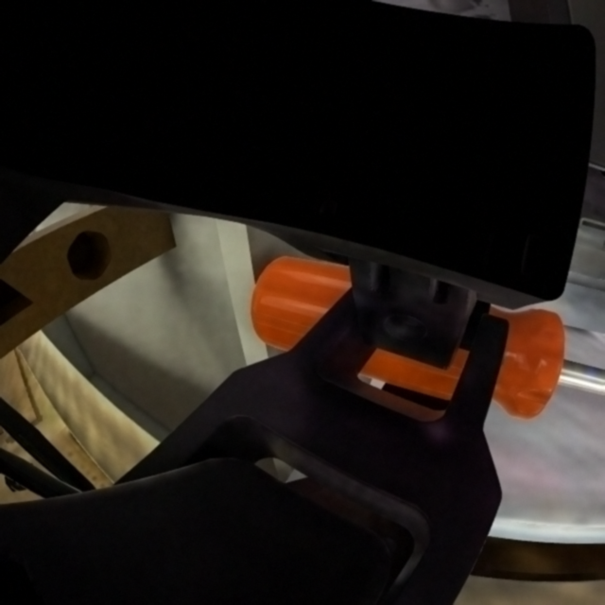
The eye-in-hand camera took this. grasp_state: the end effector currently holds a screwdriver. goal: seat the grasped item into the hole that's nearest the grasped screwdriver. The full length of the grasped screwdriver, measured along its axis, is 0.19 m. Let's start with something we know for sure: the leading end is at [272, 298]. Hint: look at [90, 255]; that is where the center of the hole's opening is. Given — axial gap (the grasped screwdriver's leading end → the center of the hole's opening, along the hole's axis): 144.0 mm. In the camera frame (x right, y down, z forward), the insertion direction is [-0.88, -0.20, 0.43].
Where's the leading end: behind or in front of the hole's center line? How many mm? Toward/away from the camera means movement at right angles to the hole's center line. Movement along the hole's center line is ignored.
behind, 1.6 mm
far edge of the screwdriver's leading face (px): [291, 302]
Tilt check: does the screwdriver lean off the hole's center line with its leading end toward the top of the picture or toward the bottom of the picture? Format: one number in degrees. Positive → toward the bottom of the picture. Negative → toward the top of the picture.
-1
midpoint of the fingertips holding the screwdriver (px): [452, 311]
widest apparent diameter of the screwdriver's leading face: 80 px
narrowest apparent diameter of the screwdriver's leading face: 43 px
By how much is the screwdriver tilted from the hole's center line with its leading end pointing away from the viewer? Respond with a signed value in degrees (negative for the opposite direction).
1
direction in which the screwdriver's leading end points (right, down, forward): [-0.87, -0.22, 0.45]
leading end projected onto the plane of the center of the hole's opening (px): [92, 256]
